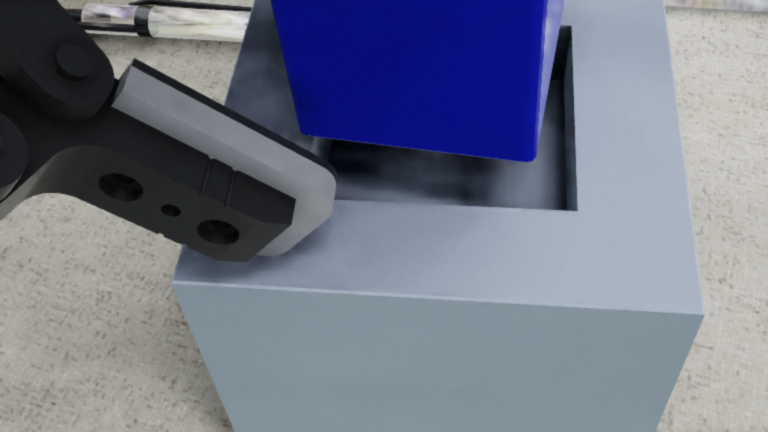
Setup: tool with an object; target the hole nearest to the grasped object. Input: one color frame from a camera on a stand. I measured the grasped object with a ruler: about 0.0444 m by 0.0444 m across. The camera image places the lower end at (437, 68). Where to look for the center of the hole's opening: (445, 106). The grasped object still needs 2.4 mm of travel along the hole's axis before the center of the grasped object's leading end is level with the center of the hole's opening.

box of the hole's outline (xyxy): [300, 19, 579, 212]
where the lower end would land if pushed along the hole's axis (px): (437, 77)
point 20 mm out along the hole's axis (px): (445, 26)
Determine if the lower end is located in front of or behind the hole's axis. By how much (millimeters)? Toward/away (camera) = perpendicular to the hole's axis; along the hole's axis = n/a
7.9 mm behind
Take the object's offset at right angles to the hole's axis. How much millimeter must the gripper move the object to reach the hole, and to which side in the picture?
1.6 mm to the right
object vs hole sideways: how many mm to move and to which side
1.6 mm, right
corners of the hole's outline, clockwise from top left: (336, 19), (572, 25), (579, 212), (300, 199)
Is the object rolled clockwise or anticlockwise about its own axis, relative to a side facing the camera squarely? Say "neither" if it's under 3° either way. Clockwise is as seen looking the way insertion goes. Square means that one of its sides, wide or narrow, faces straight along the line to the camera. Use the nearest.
clockwise
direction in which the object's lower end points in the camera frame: [0.08, 0.61, 0.79]
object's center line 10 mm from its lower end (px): (435, 29)
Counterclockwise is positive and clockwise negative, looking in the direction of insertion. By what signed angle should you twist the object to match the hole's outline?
+8°
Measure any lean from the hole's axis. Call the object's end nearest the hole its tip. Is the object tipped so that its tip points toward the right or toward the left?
Its tip points toward the right.
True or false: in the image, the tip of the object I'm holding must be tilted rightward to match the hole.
False
